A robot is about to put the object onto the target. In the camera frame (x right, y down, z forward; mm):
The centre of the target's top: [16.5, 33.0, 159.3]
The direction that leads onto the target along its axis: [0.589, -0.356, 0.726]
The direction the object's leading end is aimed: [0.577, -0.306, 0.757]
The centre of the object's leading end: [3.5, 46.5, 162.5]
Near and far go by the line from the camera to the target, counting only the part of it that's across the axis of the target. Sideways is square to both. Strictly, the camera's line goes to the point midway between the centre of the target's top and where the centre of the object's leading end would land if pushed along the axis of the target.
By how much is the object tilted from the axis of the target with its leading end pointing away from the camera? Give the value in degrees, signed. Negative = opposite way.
3
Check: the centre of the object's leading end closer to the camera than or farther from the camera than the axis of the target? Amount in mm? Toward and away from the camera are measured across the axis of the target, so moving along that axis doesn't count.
farther, 16 mm
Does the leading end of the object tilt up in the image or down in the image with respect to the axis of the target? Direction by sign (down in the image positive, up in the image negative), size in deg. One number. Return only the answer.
1
